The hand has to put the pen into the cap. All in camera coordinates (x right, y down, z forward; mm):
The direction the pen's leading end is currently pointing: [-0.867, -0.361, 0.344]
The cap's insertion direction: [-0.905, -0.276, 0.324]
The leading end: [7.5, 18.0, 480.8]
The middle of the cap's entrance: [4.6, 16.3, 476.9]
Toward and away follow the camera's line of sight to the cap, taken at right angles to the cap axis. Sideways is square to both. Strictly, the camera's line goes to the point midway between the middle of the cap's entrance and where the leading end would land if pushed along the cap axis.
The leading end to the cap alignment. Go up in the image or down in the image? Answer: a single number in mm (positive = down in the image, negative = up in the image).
-0.6
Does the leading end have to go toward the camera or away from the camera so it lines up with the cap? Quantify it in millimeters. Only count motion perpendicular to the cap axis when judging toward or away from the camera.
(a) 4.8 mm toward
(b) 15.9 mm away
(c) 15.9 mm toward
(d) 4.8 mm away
a
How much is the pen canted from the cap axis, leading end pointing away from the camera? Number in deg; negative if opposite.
1
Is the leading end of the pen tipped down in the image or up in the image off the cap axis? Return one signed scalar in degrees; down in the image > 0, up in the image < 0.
-5
